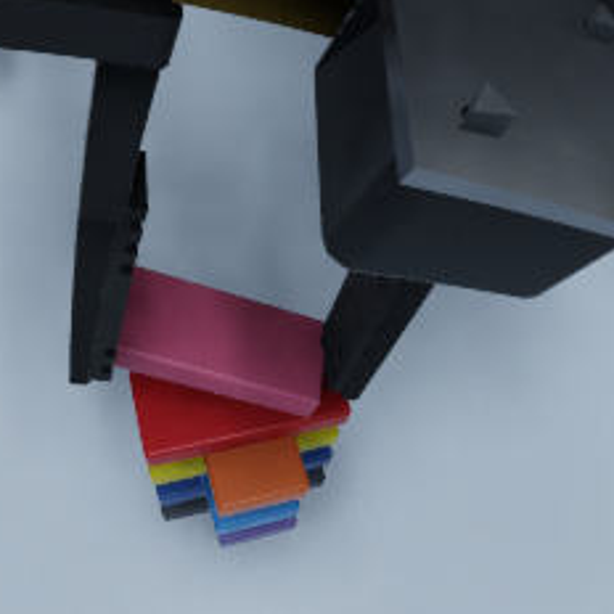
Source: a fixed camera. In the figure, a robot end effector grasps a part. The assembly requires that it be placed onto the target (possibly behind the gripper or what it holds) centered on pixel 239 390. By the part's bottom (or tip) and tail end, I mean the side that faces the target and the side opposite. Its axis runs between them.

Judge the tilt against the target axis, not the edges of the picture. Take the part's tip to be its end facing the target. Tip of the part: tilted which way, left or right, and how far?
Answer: 14° to the left

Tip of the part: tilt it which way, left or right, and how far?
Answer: 14° to the right

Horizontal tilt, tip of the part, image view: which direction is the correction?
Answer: Right

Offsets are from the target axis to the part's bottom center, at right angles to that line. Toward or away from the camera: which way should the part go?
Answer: Toward the camera

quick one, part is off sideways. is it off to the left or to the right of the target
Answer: to the left

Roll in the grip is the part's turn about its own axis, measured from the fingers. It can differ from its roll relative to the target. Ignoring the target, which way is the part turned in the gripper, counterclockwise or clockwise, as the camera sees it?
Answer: It's turned clockwise in the gripper.

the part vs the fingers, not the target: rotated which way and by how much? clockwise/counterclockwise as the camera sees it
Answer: clockwise, 13°

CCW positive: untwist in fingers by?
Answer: +13°

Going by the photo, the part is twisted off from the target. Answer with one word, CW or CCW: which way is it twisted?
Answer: CW

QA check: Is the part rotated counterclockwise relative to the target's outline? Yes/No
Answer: No

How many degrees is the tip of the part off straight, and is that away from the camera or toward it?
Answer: 5°, toward the camera
